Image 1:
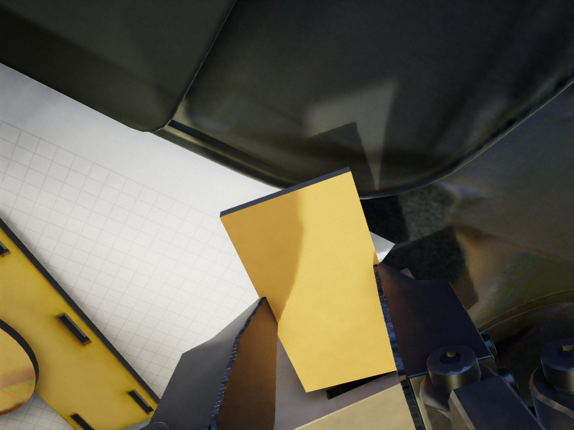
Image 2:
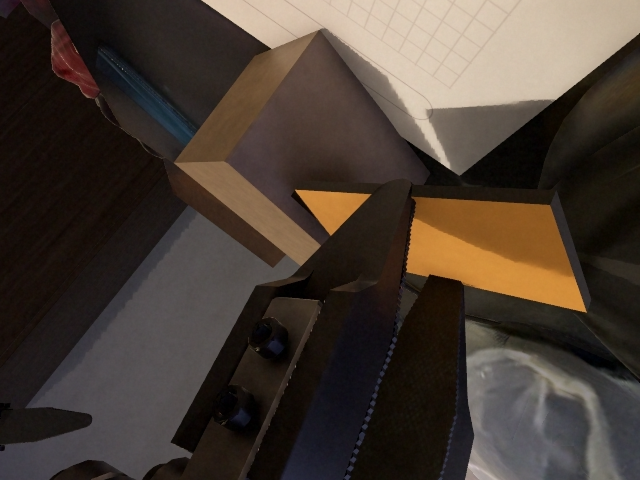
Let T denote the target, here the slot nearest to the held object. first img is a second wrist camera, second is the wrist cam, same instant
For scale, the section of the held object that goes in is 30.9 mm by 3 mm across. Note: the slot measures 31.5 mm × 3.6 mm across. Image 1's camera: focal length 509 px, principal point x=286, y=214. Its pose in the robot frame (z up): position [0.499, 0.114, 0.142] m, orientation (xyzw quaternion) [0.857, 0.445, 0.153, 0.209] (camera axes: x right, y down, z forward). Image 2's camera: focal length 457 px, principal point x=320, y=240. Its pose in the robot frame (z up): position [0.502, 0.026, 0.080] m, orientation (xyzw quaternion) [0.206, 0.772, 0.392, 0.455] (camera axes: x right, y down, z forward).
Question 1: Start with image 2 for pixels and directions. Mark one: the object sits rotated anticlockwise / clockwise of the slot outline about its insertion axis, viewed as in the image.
clockwise
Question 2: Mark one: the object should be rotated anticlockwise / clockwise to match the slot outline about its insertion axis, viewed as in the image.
anticlockwise
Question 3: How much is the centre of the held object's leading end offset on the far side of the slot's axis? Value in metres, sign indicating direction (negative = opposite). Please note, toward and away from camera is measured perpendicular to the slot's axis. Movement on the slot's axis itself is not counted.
-0.005
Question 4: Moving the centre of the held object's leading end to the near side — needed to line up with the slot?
No
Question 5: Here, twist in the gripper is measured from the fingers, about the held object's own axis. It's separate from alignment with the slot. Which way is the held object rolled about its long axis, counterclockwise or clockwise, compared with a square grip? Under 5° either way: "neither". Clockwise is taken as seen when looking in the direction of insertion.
neither
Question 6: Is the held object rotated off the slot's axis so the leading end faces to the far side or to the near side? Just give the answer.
Near side
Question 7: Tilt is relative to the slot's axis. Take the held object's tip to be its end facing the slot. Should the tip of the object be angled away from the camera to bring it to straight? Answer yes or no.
yes
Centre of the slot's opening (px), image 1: x=375, y=373
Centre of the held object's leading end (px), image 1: x=358, y=377
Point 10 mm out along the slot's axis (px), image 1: x=363, y=351
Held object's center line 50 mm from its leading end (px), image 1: x=301, y=232
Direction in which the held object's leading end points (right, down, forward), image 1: [0.33, 0.84, 0.43]
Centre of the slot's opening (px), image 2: x=330, y=225
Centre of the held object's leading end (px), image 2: x=325, y=222
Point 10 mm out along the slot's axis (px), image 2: x=353, y=228
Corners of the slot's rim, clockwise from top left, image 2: x=297, y=185, x=365, y=250, x=359, y=260, x=290, y=196
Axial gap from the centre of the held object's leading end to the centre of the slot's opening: 0.004 m
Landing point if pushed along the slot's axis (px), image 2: x=316, y=221
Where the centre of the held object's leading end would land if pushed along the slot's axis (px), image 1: x=362, y=385
